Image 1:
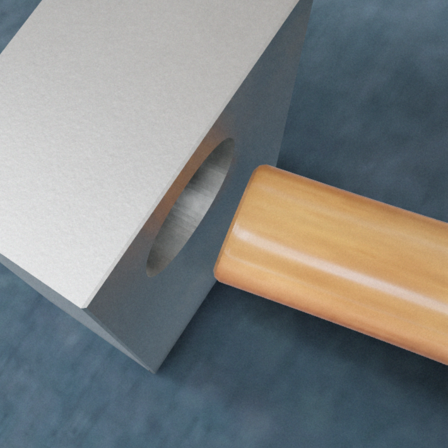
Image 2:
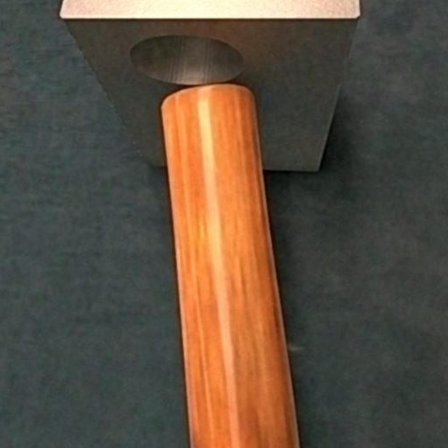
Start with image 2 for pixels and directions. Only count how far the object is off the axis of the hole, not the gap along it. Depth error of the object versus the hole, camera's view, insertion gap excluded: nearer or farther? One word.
farther

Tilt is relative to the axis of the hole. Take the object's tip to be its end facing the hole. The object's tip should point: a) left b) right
b

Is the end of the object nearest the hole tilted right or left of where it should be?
left

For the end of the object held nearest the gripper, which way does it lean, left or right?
right

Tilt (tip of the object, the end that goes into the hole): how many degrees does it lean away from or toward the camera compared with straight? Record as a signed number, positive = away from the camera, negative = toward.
-2.8°

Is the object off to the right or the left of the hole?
It's off to the right.
